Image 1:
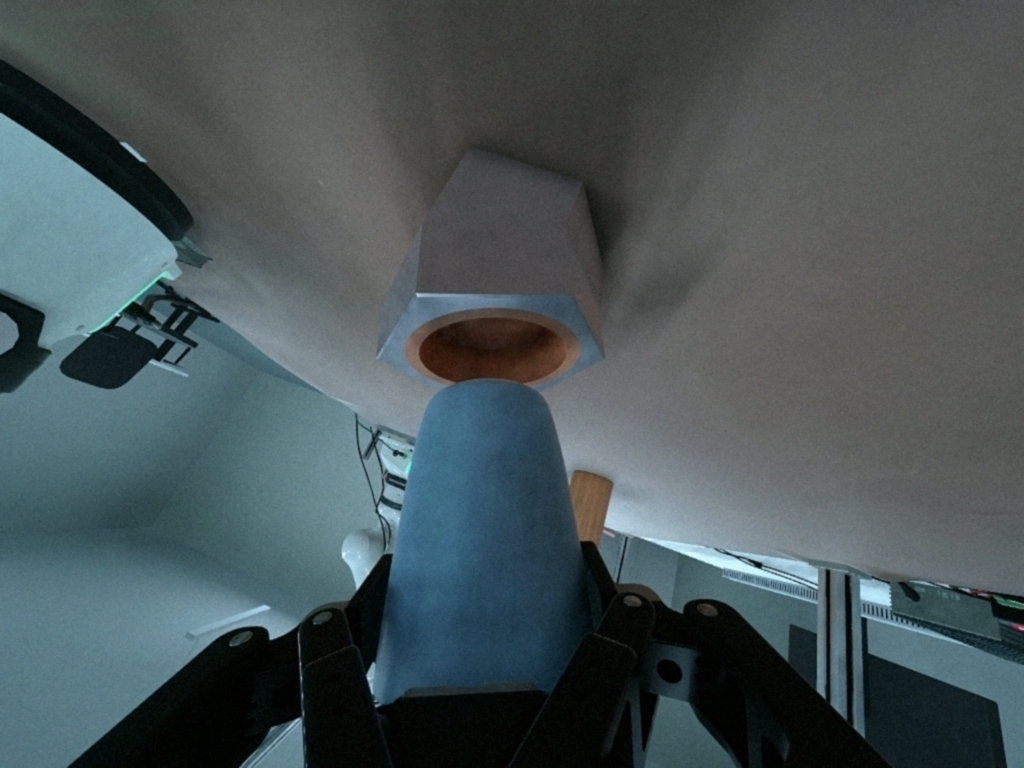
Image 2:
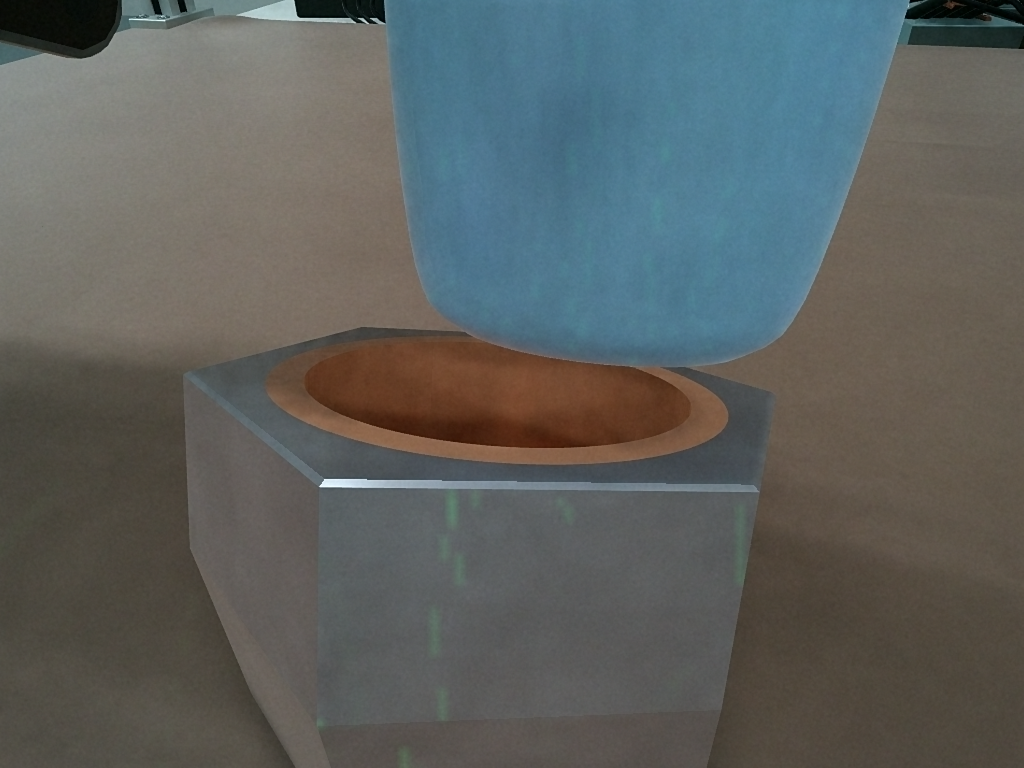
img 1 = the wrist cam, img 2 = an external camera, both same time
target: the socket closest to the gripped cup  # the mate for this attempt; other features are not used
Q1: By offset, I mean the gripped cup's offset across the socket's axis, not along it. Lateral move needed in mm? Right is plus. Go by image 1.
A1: 2.9 mm
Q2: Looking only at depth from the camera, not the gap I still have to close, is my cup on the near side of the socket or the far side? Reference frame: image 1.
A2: It's on the far side.
